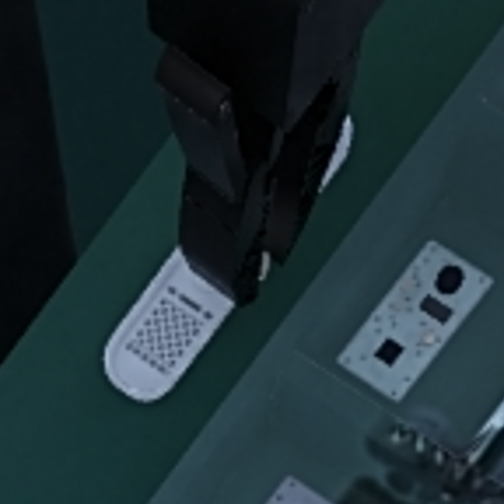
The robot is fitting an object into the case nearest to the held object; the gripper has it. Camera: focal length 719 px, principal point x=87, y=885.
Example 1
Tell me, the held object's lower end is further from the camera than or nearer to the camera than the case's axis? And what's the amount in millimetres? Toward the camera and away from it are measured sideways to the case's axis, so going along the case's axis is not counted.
nearer, 9.7 mm
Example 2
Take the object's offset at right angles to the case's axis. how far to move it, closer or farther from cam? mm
farther, 9.7 mm
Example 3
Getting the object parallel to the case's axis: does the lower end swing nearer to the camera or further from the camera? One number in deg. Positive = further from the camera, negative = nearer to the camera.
-1
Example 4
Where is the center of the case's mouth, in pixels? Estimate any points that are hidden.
x=225, y=246
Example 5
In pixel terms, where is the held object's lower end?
x=247, y=266
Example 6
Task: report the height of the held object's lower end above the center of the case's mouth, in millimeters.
0.6 mm
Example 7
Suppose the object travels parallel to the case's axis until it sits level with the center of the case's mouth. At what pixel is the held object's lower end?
x=247, y=267
